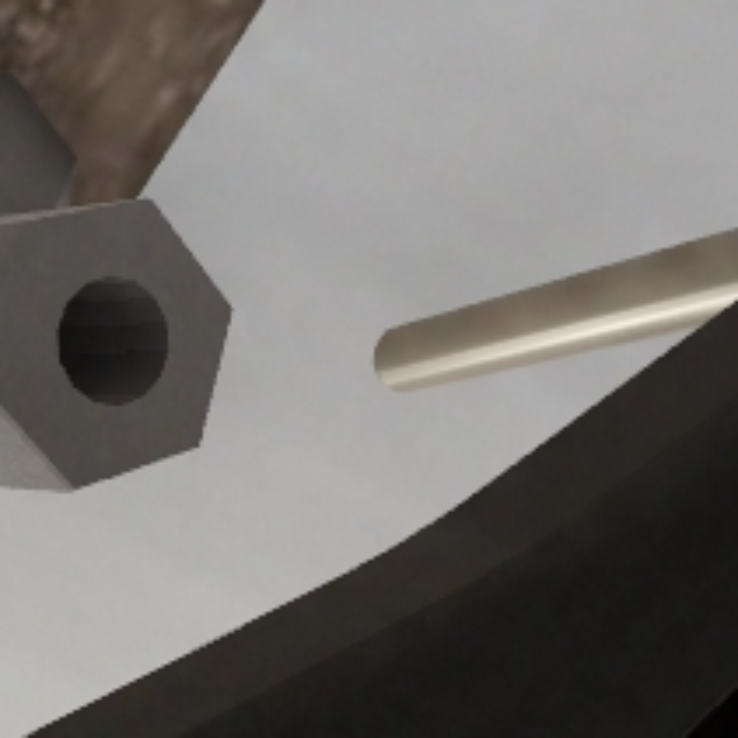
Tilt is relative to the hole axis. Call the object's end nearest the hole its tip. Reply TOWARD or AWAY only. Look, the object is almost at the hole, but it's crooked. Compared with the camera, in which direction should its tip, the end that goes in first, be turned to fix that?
TOWARD
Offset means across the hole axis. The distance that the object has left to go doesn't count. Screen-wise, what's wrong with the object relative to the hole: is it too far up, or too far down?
It's too far down on the screen.
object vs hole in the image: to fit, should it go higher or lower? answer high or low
high
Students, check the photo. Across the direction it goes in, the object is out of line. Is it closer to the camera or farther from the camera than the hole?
Farther
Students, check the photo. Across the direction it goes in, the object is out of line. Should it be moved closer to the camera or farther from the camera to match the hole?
Closer
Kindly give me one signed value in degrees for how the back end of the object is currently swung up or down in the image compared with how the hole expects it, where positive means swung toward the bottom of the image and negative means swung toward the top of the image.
-8°
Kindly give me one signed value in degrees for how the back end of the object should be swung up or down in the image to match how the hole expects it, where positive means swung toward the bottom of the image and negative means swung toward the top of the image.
+8°
